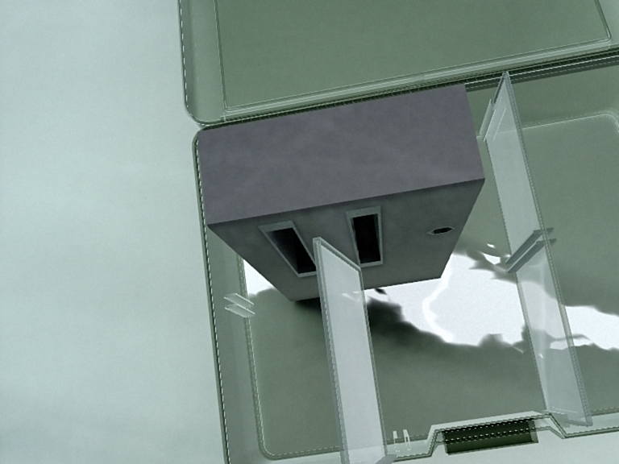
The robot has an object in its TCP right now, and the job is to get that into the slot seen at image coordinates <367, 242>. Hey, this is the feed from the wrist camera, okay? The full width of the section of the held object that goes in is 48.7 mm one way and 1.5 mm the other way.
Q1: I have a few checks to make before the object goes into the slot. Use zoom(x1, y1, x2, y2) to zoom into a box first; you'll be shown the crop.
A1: zoom(150, 124, 490, 464)
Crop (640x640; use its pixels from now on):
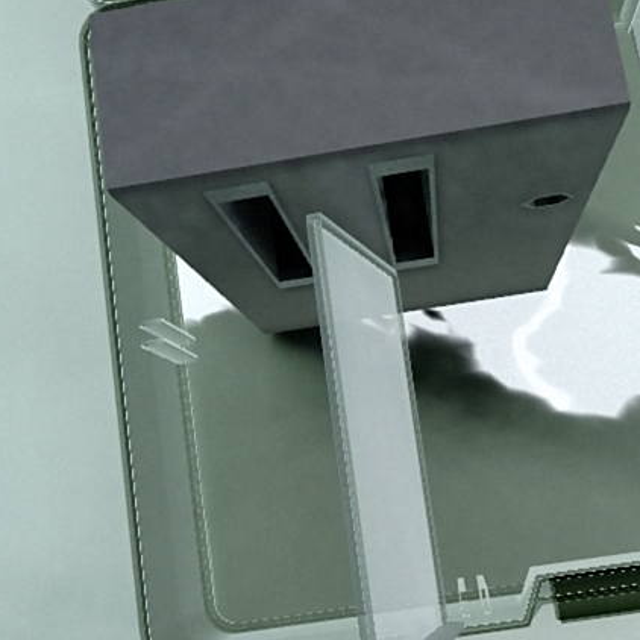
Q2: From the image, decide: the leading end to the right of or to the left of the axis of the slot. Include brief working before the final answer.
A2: Leading end at (357, 246), slot at (409, 223)
Gap along the axis ≈ 2.0 mm
Pushed straight in, it lands at (355, 231)
Its miss has a component of 55.4 px left
Scale that way ≈ 7.34 px/mm
Offset = 55.4 / 7.34 = 7.5 mm
So: left
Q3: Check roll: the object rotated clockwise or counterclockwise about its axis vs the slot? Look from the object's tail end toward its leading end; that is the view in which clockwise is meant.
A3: counterclockwise
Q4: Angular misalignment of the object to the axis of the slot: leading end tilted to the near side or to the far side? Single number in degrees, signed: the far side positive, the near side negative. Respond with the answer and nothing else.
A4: -1
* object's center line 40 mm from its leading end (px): (399, 548)
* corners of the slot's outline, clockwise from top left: (376, 177), (428, 168), (434, 257), (396, 263)
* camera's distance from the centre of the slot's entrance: 16.7 cm
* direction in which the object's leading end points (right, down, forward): [-0.12, -0.96, 0.24]
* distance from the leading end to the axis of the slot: 7.6 mm
